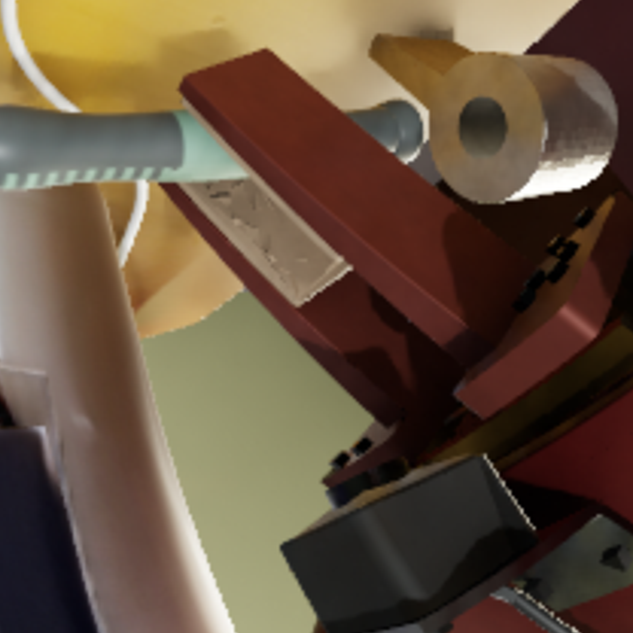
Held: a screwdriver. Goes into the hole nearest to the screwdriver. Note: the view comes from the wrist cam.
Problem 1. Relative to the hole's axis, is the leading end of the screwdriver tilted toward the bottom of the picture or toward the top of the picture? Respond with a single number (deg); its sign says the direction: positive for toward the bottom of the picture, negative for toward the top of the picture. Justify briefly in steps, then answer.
Leading end at (406, 130)
50 mm back along its center line: (217, 143)
If it were straight, that would be at (209, 128)
The difference has a component of 14.3 px toward the bottom of the picture
At about 5.38 px/mm, that's 14.3 / 5.38 = 2.7 mm
Its tail end leans asin(2.7 / 50) = 3° that way, so its leading end points toward the top of the picture
Answer: -3
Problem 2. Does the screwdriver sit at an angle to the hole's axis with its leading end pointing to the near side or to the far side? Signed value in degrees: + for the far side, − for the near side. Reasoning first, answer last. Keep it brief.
Leading end at (406, 130)
50 mm back along its center line: (217, 143)
If it were straight, that would be at (209, 128)
The difference has a component of 7.5 px to the near side
At about 2.54 px/mm, that's 7.5 / 2.54 = 3.0 mm
Its tail end leans asin(3.0 / 50) = 3° that way, so its leading end points to the far side
Answer: 3
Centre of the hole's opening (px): (482, 127)
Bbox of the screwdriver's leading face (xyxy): [384, 100, 428, 159]
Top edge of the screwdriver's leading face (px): (404, 100)
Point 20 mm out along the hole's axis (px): (427, 129)
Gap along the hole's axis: 26.6 mm
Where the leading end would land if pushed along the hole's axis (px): (481, 127)
